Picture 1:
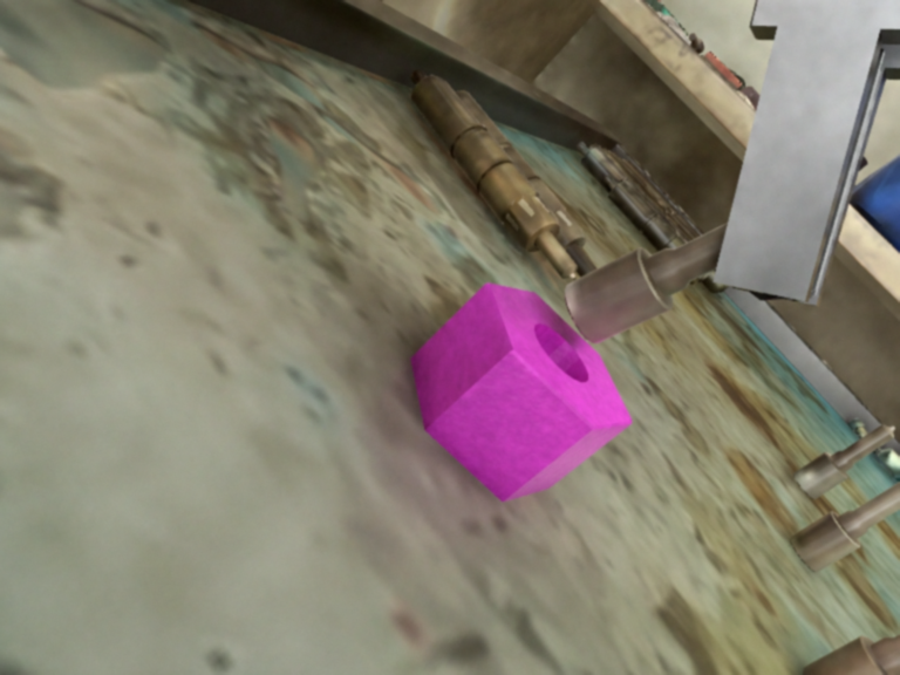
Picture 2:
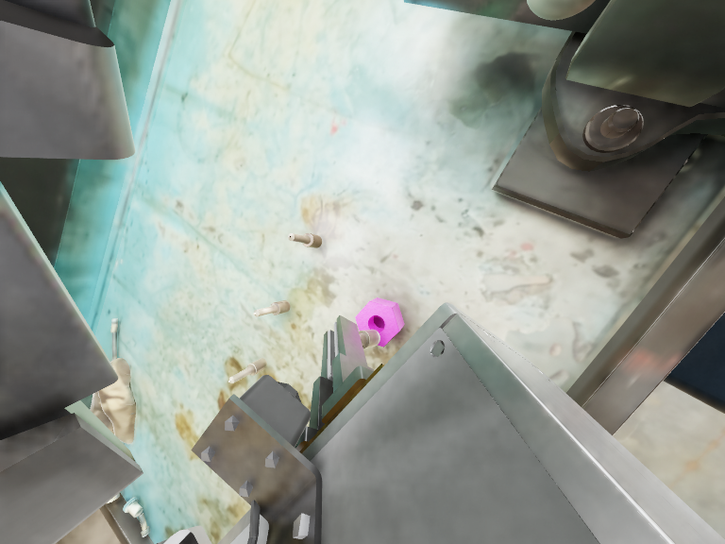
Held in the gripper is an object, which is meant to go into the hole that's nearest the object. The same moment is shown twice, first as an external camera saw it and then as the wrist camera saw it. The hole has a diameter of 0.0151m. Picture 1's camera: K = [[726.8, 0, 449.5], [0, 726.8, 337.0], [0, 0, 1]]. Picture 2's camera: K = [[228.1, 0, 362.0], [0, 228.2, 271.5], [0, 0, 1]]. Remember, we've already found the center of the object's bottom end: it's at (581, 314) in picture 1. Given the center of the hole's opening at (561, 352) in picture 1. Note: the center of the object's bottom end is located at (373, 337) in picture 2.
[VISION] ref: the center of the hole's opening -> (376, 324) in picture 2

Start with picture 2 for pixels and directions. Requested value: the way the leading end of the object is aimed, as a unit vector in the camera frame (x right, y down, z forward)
[0.53, 0.16, 0.83]
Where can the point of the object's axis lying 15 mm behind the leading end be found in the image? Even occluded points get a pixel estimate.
(363, 339)
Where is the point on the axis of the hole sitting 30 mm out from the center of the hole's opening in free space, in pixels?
(364, 333)
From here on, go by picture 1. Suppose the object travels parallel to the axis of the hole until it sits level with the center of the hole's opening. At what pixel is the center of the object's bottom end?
(561, 331)
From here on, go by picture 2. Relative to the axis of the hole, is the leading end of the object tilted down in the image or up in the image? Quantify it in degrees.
down, 11 degrees
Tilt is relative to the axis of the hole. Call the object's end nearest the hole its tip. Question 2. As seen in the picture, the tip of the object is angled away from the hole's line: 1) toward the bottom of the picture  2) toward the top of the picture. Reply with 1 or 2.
1
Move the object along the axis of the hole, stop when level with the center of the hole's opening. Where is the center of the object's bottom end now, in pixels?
(375, 335)
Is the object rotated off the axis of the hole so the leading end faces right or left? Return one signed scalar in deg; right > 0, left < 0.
12
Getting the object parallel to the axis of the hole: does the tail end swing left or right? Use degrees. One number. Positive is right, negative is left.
12
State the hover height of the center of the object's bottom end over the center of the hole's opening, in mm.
5.7 mm
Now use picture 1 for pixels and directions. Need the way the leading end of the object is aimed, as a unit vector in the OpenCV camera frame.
[-0.77, 0.40, 0.49]
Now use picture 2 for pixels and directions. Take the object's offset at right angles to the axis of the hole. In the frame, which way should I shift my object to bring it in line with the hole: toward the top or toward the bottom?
top
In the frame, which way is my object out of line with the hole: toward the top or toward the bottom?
bottom
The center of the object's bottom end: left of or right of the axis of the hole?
left
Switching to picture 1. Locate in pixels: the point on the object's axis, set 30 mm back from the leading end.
(718, 247)
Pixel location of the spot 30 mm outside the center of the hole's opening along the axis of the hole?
(678, 248)
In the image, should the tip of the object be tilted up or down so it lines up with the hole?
down
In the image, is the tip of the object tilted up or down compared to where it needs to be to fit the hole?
up
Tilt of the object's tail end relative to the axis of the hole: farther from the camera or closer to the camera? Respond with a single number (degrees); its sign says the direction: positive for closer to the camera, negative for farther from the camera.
5
